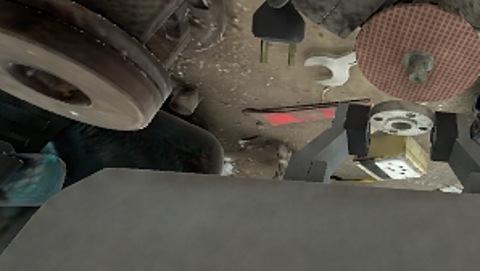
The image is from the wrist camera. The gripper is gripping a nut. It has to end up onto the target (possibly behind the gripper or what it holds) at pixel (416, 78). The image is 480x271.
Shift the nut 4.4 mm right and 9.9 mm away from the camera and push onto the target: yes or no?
No. That move goes the wrong way. Swing the nut's rear end 3° left and 12° towards the camera, pivoting on its leading end. Move the nut 4.4 mm right and 9.9 mm towards the camera. Then push it straight on.

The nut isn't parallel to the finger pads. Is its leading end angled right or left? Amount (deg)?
Can't tell exactly from this view: somewhere between 13° left and 17° right. I'd look again from closer, or from another side.
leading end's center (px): (402, 114)
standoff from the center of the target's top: 14.8 mm
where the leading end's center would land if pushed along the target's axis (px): (405, 90)
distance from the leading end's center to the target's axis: 10.9 mm
